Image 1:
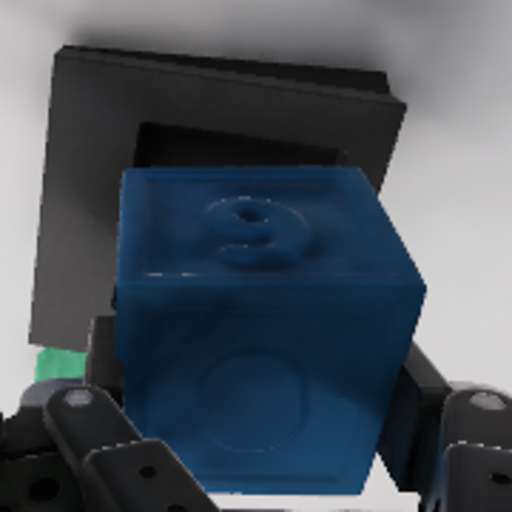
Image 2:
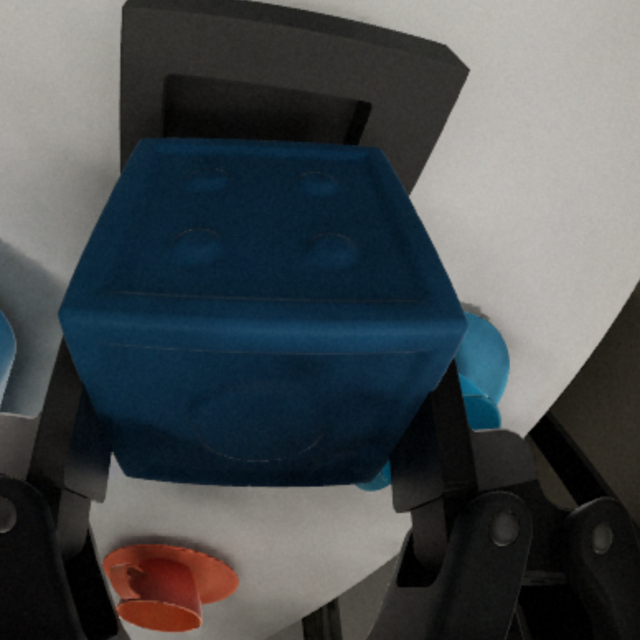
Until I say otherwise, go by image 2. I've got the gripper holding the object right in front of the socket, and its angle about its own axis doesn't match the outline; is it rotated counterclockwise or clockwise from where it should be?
It's rotated 8° counterclockwise from where it should be.
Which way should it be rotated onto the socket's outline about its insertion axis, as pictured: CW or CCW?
CW
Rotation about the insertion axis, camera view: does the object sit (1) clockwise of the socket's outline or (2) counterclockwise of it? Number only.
2
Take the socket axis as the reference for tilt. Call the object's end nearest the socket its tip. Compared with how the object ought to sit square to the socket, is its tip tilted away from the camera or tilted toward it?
Away from the camera
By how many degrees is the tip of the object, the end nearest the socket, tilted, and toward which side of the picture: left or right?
2° to the right
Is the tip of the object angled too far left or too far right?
Too far right
